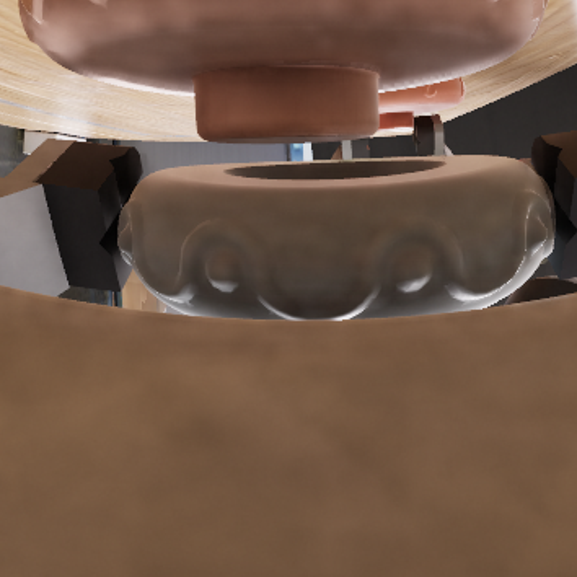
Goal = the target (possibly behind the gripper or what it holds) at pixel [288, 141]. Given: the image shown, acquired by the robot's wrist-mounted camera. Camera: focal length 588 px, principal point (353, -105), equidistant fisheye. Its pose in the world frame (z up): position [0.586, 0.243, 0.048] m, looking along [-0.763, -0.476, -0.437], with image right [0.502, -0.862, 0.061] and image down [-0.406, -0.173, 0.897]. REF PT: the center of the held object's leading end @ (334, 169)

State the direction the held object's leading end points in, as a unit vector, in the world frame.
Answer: [0.07, 0.02, -1.00]
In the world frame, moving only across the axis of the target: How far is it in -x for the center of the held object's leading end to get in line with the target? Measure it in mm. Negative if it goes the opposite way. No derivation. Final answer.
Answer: 0.5
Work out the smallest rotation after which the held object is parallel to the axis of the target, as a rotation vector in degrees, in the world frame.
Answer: [-1, 4, 0]
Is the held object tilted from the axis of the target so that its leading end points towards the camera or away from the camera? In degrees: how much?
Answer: towards, 4°
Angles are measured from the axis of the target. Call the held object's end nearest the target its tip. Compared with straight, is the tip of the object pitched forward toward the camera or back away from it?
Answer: The tip is pitched forward toward the camera.
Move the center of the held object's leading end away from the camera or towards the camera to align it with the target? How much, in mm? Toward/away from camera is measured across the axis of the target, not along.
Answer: Can't tell exactly from this view: somewhere between 16.0 mm towards and 1.0 mm away. A closer look or another angle would help.
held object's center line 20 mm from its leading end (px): (341, 298)
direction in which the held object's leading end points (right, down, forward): [-0.05, -0.93, 0.38]
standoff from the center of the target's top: 4.4 mm
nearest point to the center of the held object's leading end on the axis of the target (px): (289, 171)
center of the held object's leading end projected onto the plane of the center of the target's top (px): (333, 140)
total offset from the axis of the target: 6.9 mm
